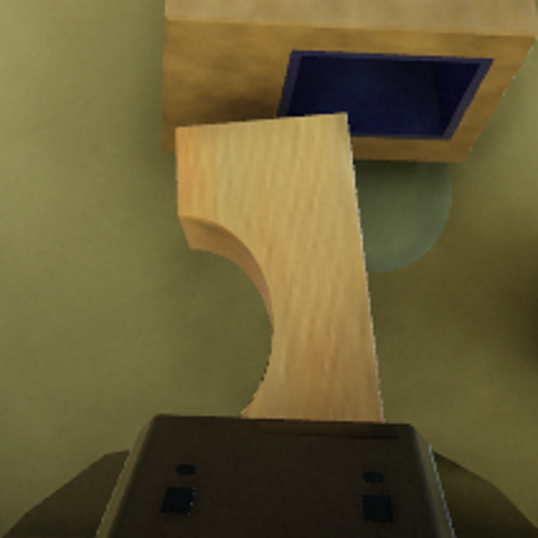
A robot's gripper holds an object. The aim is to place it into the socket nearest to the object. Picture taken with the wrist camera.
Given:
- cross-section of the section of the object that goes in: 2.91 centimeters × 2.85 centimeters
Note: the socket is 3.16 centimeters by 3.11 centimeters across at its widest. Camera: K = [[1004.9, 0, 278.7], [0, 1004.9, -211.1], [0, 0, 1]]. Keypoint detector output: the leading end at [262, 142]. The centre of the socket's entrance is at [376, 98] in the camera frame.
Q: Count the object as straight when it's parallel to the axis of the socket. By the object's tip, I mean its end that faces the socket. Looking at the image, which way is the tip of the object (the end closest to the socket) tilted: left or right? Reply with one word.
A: left
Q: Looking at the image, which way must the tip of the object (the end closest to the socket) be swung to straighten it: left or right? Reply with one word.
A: right
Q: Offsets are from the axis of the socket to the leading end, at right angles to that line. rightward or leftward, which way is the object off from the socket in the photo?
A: leftward
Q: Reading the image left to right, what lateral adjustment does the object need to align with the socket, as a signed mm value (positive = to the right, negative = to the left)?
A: +21.2 mm
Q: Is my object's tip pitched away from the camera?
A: No.
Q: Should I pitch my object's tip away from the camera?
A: Yes.
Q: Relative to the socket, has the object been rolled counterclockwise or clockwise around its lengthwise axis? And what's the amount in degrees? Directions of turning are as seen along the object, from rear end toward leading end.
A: Counterclockwise, 6°
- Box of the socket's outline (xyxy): [283, 55, 480, 136]
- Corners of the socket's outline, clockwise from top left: [301, 55], [480, 63], [442, 136], [283, 130]
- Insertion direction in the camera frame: [0.00, -0.74, 0.67]
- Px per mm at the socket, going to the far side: 2.4
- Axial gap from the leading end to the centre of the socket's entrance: 8.1 mm
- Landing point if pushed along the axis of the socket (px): [262, 100]
